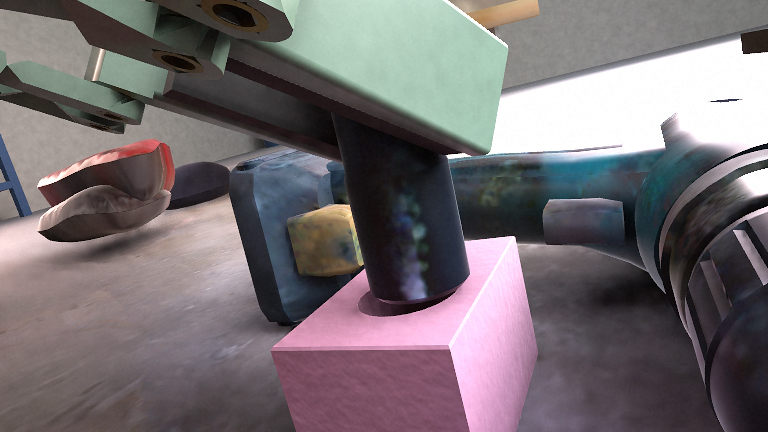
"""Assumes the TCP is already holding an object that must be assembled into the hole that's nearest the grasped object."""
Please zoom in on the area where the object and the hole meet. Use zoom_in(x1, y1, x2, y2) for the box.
zoom_in(310, 130, 560, 380)
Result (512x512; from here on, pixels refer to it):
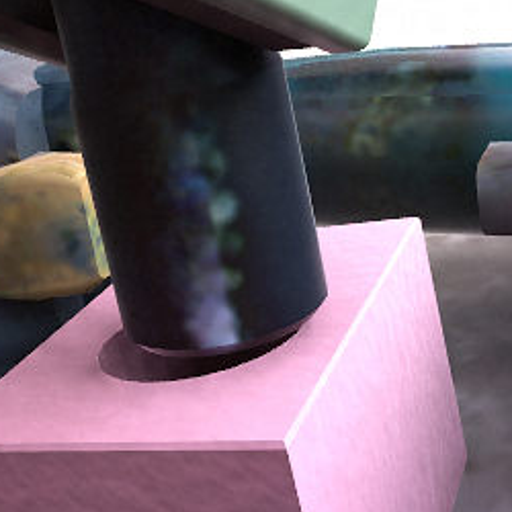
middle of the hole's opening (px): x=200, y=333
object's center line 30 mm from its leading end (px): x=170, y=60
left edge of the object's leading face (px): x=126, y=341
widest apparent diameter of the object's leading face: 208 px
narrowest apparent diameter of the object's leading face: 71 px
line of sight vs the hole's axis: 70°
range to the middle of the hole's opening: 12.1 cm
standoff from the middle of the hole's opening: 1.2 mm
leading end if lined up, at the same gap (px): x=197, y=323
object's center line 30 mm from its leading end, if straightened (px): x=164, y=62
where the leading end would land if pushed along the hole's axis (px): x=230, y=329

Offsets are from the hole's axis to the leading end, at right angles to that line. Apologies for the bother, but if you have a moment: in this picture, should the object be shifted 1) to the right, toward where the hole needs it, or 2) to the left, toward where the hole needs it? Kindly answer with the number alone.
2

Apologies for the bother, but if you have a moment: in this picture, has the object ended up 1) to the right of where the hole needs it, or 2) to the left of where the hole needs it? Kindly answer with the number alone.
1

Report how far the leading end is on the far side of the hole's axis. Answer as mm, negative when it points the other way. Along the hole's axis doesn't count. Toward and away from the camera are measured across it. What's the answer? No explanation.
-1.0

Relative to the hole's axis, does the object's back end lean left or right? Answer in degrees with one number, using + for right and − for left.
1
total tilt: 1°
